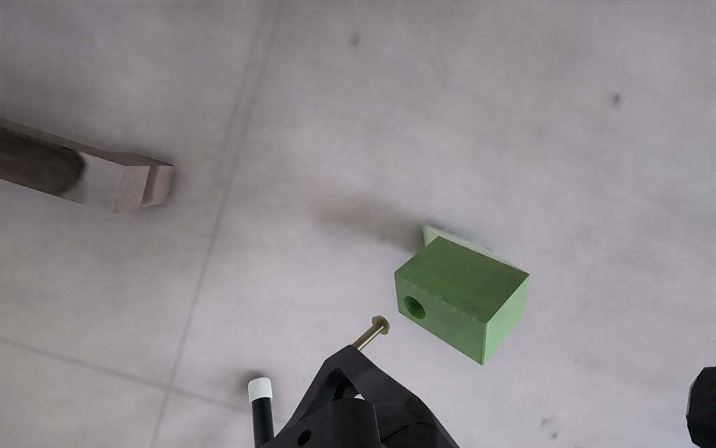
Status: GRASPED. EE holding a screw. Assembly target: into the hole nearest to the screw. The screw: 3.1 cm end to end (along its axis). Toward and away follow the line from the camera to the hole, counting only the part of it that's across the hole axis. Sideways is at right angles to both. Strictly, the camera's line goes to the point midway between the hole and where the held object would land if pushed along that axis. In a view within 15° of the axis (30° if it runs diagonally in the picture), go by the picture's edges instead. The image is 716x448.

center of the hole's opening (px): (414, 307)
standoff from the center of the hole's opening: 12.8 mm
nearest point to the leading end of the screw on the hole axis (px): (396, 324)
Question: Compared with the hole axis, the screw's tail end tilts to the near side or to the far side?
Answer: near side
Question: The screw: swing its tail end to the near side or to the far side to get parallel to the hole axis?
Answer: far side
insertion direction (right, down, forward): [0.72, -0.47, 0.51]
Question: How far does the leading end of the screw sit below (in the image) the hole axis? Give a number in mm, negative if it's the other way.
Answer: -4.7
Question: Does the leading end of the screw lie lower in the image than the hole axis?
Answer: no
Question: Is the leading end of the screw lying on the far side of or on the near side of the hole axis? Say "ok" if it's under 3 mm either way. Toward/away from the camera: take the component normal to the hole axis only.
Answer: far side
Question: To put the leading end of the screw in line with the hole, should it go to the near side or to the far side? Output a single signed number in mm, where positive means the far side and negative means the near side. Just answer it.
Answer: -9.0
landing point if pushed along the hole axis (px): (401, 306)
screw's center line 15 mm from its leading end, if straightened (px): (361, 341)
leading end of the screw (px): (383, 322)
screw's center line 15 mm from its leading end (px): (363, 341)
